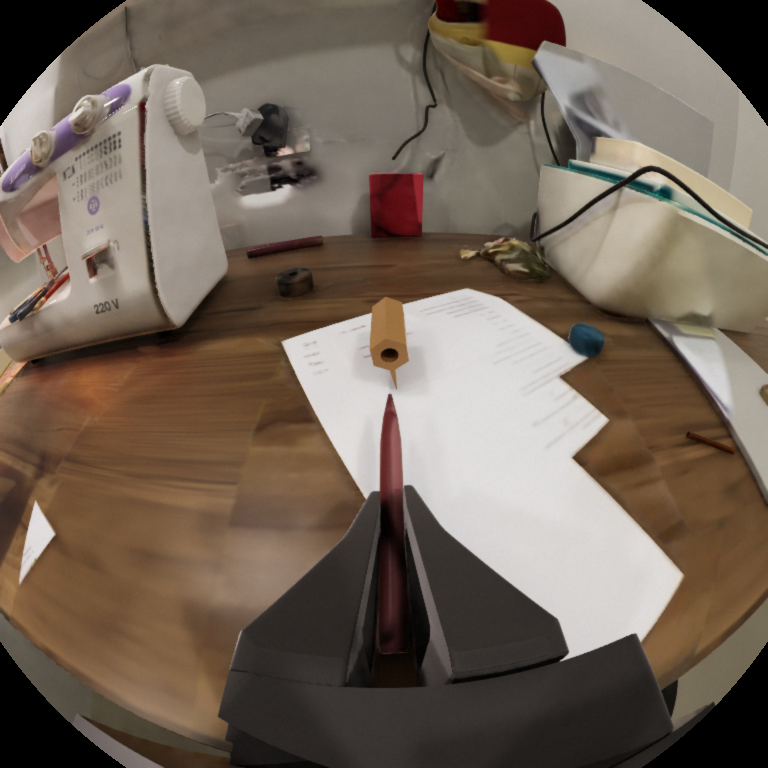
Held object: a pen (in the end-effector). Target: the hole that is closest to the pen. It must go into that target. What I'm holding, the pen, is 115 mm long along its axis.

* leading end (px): [389, 394]
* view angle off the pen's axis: 44°
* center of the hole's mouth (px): [389, 355]
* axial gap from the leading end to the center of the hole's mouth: 33 mm
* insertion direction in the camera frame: [0.00, -0.67, 0.75]
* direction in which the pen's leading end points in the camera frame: [0.00, -0.67, 0.74]
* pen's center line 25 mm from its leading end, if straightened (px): [390, 433]
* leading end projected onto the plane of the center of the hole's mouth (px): [389, 355]

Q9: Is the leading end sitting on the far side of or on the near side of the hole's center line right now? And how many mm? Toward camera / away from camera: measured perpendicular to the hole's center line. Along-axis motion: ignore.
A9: 0 mm
